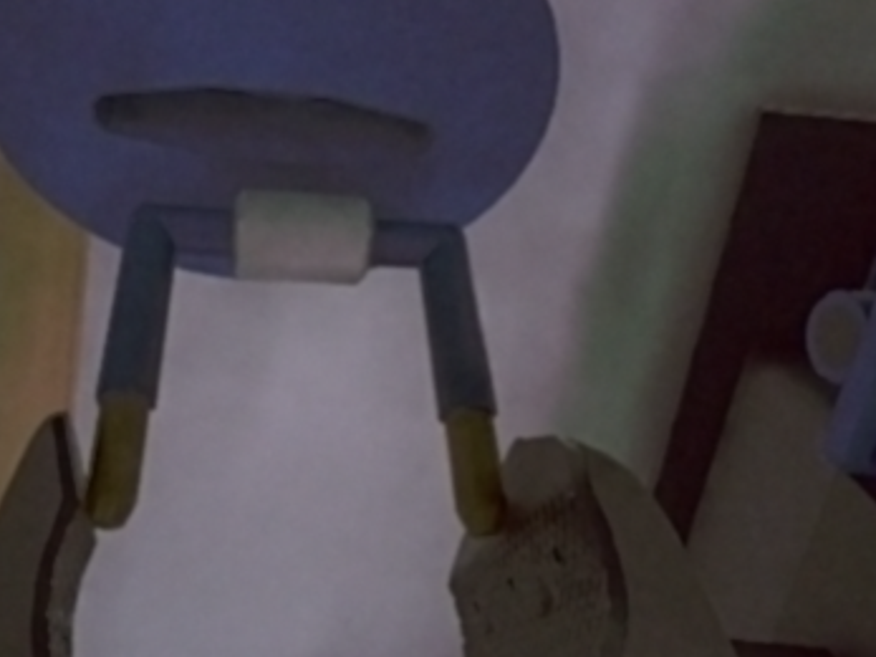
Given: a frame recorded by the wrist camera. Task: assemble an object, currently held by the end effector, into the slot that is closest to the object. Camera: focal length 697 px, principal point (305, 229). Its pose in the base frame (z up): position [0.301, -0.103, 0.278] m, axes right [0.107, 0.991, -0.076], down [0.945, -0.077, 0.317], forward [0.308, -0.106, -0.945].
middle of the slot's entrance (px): (266, 127)
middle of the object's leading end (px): (300, 202)
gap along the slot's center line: 10.5 mm
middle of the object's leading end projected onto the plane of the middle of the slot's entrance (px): (300, 167)
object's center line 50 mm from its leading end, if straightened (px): (298, 426)

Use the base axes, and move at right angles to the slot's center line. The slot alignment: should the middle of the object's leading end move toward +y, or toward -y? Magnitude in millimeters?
-y, 5.6 mm

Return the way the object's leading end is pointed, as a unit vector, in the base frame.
[-0.56, -0.01, -0.83]

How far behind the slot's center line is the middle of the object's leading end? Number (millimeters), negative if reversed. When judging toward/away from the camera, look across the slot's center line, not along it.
11.8

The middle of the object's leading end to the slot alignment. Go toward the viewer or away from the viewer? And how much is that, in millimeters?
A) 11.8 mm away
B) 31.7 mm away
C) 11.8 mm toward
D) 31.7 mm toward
C

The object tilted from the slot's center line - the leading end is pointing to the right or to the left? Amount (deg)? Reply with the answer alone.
left, 1°

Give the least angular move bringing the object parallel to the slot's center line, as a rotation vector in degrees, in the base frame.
[0, 0, 0]

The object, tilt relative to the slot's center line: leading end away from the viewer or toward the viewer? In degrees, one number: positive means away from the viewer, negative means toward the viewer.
0
